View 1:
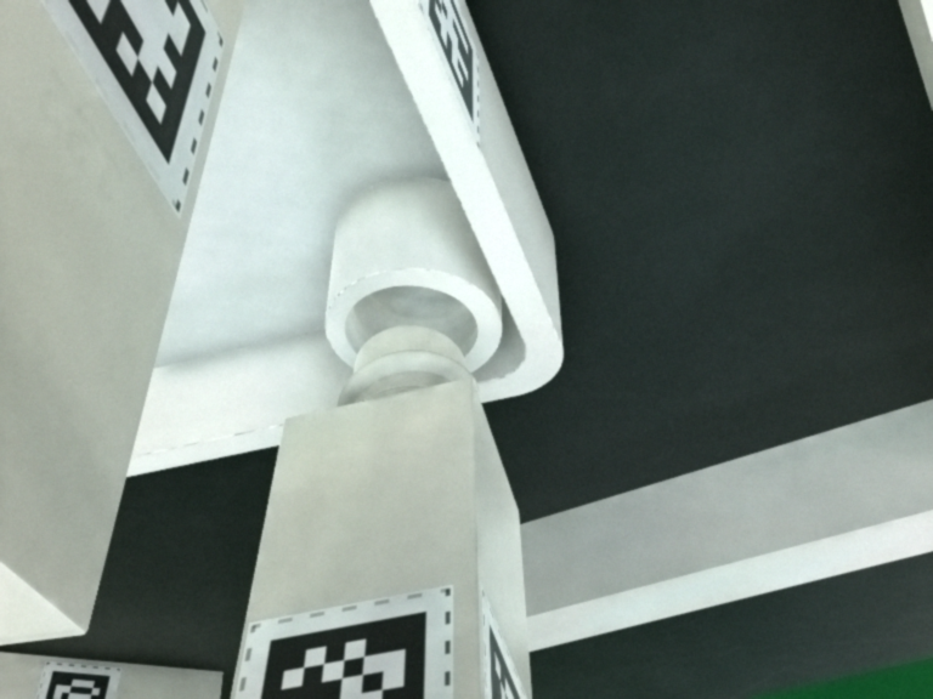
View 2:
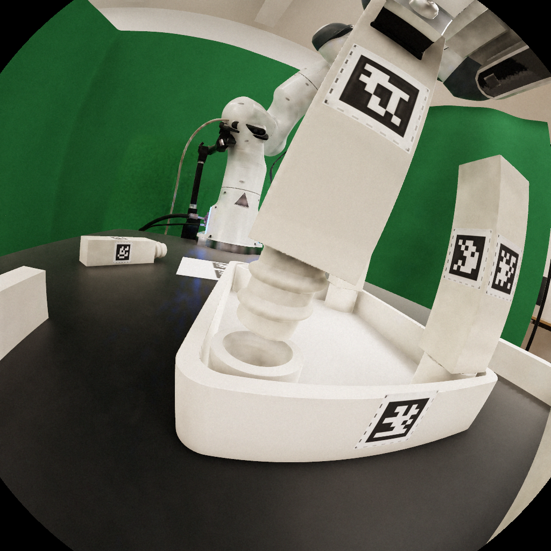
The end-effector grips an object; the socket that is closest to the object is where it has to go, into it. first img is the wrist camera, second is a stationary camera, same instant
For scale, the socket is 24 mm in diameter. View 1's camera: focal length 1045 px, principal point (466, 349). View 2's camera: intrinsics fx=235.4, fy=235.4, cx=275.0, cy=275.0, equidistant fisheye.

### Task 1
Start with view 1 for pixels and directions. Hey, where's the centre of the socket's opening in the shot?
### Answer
(411, 331)
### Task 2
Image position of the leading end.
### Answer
(411, 367)
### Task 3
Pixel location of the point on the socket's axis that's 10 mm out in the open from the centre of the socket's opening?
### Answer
(409, 373)
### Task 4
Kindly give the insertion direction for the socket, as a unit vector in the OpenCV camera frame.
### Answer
[0.00, -0.76, 0.65]
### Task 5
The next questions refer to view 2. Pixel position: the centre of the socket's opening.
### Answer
(258, 346)
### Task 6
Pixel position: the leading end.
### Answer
(263, 324)
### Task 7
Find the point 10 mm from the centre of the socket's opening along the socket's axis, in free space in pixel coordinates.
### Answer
(264, 320)
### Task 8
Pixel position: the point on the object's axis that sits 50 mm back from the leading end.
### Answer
(331, 181)
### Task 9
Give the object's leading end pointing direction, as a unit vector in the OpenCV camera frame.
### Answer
[-0.41, 0.89, 0.22]
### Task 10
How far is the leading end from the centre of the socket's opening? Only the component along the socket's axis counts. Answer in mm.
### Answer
8.9 mm
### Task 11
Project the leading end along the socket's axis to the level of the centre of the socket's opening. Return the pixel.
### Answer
(258, 347)
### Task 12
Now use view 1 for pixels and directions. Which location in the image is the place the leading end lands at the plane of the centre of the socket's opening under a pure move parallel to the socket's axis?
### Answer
(412, 330)
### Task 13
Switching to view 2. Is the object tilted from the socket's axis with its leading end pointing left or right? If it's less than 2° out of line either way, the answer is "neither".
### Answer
left
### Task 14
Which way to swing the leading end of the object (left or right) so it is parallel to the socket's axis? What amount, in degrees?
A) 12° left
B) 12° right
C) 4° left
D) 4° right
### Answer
B
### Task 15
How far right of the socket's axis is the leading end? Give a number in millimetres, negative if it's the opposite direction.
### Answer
0.1
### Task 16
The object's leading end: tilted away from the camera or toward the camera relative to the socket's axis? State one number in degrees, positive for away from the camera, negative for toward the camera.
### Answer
3
